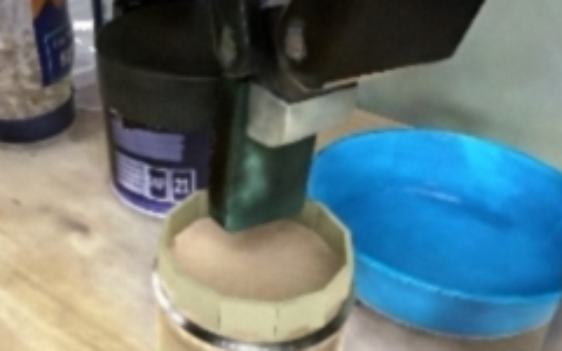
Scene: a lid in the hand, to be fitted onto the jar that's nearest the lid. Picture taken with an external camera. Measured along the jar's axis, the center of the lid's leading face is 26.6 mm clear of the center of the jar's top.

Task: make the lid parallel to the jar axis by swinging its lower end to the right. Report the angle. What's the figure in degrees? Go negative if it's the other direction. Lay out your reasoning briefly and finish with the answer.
Lower end at [199, 83]
10 mm back along its center line: [200, 45]
If it were straight, that would be at [200, 45]
The difference has a component of 0.3 px to the right
At about 4.26 px/mm, that's 0.3 / 4.26 = 0.1 mm
Its top leans asin(0.1 / 10) = 1° that way, so its lower end points to the left
Answer: 1
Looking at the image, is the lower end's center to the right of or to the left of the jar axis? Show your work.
Lower end at [199, 83], jar at [254, 236]
Gap along the axis ≈ 26.6 mm
Pushed straight on, it lands at [197, 174]
Its miss has a component of 59.9 px to the left
Scale that way ≈ 4.06 px/mm
Offset = 59.9 / 4.06 = 14.8 mm
Answer: left
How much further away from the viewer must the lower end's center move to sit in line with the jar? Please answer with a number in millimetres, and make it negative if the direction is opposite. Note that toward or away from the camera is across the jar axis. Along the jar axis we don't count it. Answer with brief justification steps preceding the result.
Lower end at [199, 83], jar at [254, 236]
Gap along the axis ≈ 26.6 mm
Pushed straight on, it lands at [197, 174]
Its miss has a component of 58.5 px away from the viewer
Scale that way ≈ 2.39 px/mm
Offset = 58.5 / 2.39 = 24.5 mm
Answer: -24.5
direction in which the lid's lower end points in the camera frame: [0.03, 0.85, 0.53]
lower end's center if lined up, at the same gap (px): [262, 137]
